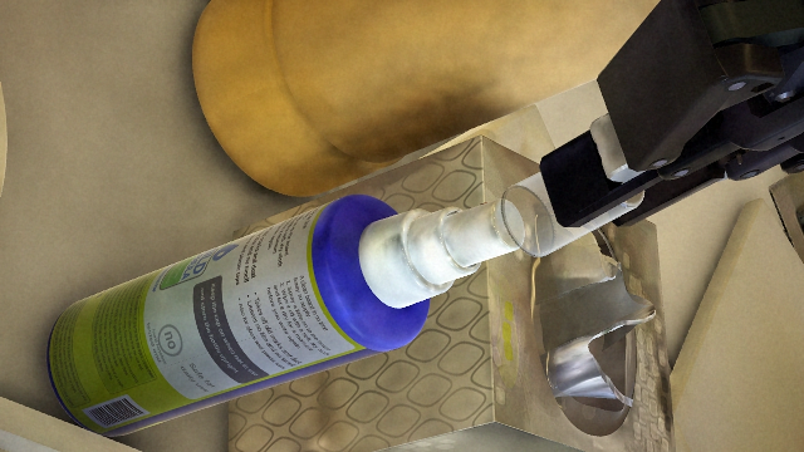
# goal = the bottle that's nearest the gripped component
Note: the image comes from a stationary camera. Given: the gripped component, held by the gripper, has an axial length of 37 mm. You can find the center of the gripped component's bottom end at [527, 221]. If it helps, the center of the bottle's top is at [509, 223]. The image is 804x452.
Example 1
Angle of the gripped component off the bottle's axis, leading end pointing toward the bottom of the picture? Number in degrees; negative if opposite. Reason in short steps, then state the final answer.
Leading end at [527, 221]
10 mm back along its center line: [552, 208]
If it were straight, that would be at [554, 211]
The difference has a component of 3.6 px toward the top of the picture
At about 3.42 px/mm, that's 3.6 / 3.42 = 1.1 mm
Its tail end leans asin(1.1 / 10) = 6° that way, so its leading end points toward the bottom of the picture
Answer: 6

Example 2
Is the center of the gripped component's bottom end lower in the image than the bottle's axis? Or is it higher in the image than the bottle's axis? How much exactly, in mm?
Lower, 1.1 mm

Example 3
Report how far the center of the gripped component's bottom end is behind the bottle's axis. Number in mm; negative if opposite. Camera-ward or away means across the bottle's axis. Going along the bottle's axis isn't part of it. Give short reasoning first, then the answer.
Leading end at [527, 221], bottle at [509, 223]
Gap along the axis ≈ 3.9 mm
Pushed straight on, it lands at [517, 224]
Its miss has a component of 6.9 px away from the viewer
Scale that way ≈ 1.87 px/mm
Offset = 6.9 / 1.87 = 3.7 mm
Answer: 3.7
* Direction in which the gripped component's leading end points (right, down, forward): [-0.68, 0.37, 0.63]
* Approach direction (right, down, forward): [-0.75, 0.28, 0.60]
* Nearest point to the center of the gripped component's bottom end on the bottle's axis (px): [520, 219]
